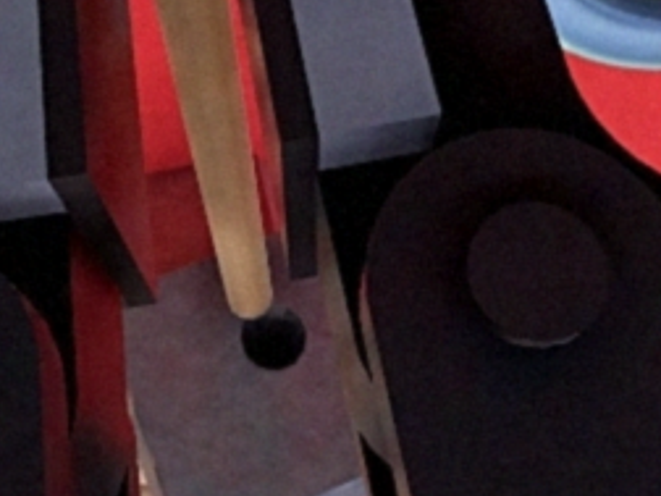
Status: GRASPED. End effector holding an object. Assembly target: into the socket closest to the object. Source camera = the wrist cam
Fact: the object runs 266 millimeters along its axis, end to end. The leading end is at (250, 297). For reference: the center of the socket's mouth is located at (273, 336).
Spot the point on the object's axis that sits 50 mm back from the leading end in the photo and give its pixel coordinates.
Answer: (221, 152)

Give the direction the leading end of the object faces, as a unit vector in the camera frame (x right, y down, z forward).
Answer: [0.03, 0.53, 0.85]

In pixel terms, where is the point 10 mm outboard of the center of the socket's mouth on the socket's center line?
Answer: (279, 316)

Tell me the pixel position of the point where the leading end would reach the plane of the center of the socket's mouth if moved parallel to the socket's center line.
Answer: (249, 302)

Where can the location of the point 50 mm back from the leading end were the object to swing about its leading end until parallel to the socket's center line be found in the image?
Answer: (280, 157)

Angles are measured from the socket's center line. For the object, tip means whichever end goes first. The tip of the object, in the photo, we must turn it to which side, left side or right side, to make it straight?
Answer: left

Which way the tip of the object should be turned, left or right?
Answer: It should be turned to the left.

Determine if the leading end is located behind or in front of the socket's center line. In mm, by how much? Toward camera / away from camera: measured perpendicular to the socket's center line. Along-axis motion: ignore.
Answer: behind, 4 mm

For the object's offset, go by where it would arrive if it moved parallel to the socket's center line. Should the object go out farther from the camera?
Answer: No
